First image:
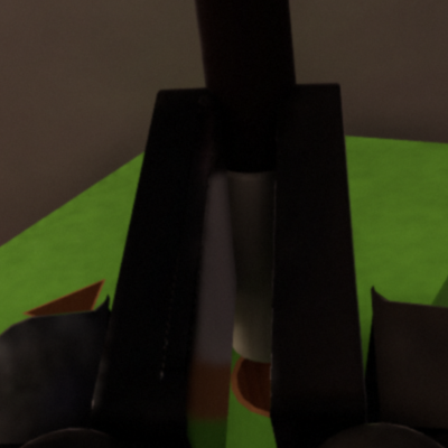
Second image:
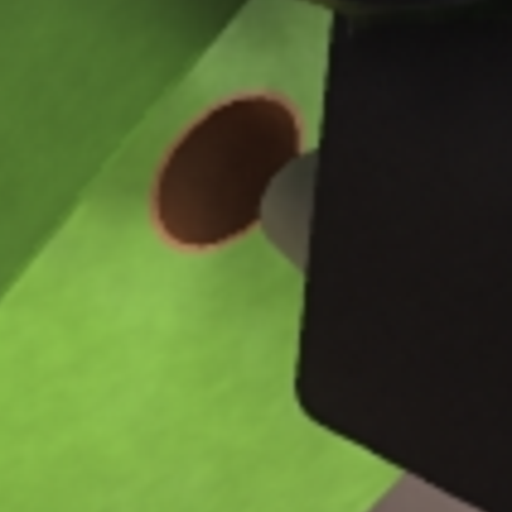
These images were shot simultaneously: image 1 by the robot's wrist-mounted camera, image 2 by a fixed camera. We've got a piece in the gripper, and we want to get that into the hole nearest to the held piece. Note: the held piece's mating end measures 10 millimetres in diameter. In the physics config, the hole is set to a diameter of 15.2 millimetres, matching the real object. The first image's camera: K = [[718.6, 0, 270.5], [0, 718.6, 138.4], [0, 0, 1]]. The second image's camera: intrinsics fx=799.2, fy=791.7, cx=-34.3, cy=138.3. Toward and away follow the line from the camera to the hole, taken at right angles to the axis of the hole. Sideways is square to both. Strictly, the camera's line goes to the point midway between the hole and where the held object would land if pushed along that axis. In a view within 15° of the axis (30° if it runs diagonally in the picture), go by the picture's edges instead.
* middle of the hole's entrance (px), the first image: (294, 370)
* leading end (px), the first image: (269, 339)
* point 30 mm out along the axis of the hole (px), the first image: (252, 166)
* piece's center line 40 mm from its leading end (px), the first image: (250, 25)
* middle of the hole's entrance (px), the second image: (229, 174)
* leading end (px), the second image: (309, 194)
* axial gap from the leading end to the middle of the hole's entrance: 6.8 mm
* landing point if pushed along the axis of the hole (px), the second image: (253, 156)
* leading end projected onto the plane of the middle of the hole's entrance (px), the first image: (278, 381)
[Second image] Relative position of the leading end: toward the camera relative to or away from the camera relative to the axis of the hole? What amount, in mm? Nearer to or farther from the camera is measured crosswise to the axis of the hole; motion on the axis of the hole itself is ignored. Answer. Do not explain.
away, 1.0 mm
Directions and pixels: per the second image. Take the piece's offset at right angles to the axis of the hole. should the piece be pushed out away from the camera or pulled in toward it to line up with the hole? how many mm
pulled in toward the camera, 1.0 mm
